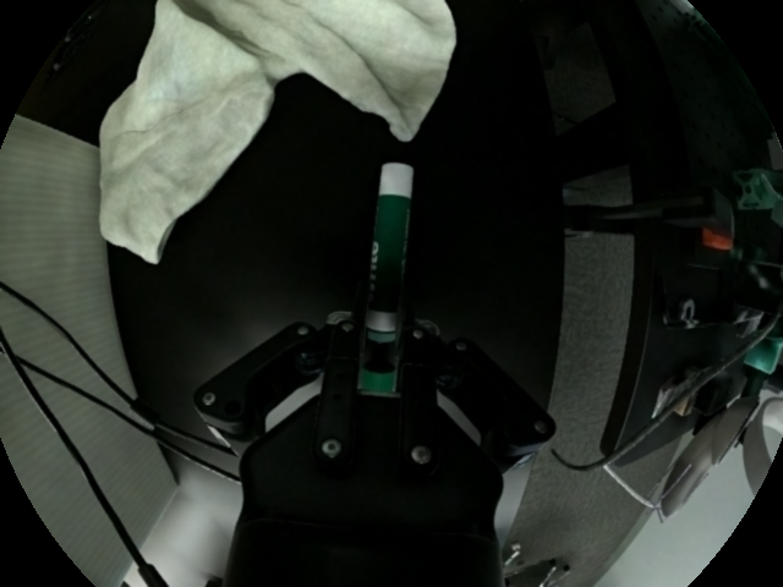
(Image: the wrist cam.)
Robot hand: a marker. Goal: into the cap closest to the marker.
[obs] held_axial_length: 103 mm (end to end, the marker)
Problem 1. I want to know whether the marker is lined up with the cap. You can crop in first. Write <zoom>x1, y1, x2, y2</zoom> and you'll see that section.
<zoom>290, 220, 460, 390</zoom>
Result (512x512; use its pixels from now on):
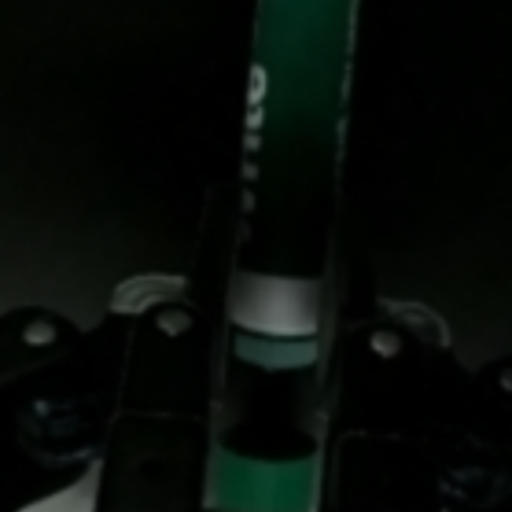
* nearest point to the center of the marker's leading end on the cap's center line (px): (274, 370)
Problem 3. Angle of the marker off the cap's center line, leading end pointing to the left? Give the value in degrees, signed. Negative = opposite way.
1
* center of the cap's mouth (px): (268, 441)
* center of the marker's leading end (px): (272, 371)
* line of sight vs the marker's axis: 72 deg
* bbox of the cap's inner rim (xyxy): [226, 425, 310, 459]
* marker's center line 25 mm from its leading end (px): (284, 246)
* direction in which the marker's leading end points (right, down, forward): [-0.10, 0.98, 0.14]
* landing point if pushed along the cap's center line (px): (267, 443)
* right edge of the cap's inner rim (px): (311, 445)
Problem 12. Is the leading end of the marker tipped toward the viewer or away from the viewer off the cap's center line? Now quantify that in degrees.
0 deg
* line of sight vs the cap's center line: 67 deg
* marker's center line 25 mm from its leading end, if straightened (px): (283, 246)
